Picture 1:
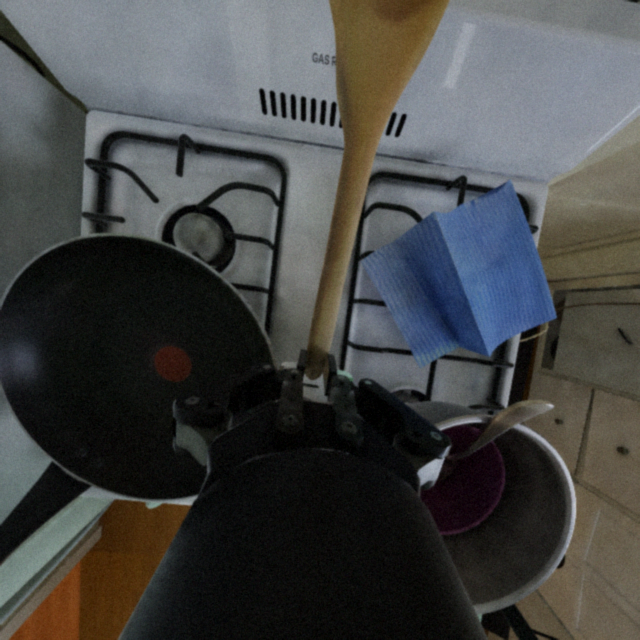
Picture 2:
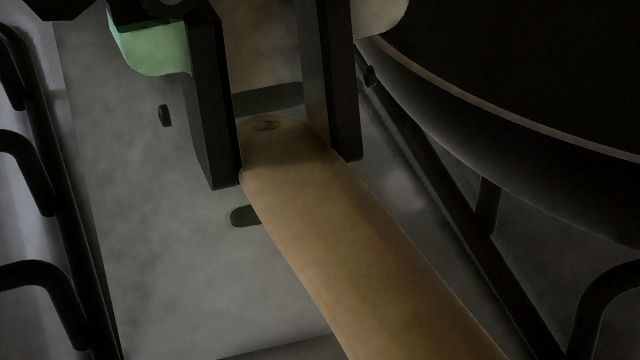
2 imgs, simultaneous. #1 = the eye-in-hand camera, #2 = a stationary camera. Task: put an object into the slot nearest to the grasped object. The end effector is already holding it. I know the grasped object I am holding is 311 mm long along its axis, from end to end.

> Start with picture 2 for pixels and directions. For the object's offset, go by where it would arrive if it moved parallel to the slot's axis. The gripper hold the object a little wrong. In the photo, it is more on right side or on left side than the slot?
Left side
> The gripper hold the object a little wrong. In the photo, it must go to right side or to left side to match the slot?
Right side
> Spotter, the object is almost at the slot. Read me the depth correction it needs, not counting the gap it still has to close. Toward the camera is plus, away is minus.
+1.2 mm
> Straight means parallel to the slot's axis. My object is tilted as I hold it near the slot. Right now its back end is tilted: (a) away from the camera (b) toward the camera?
b
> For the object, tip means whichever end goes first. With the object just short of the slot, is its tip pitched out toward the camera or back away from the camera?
Back away from the camera
